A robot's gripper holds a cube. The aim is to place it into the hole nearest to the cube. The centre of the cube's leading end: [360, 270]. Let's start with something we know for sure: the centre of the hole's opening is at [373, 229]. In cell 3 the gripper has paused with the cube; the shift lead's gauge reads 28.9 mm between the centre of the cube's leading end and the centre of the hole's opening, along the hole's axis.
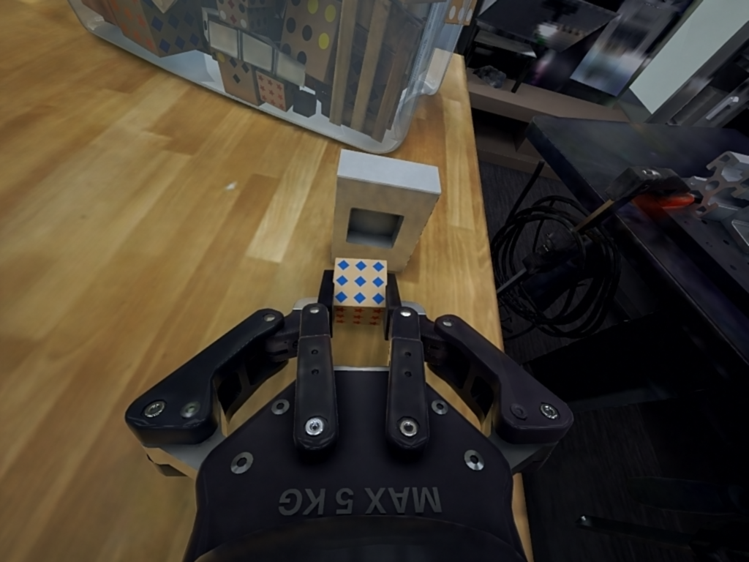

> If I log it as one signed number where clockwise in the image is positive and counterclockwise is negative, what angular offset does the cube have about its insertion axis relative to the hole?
-5.3°

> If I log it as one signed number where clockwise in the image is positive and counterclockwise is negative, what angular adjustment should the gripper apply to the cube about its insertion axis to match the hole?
5.3°

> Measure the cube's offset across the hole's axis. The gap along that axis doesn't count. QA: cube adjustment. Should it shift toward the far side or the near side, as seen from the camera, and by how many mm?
Near side, 6.1 mm
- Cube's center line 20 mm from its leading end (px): [358, 299]
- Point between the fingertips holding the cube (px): [359, 285]
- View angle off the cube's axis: 60.4°
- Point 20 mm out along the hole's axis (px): [372, 253]
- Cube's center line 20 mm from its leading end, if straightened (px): [358, 298]
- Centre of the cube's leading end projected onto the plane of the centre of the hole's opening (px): [363, 235]
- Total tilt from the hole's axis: 4.7°
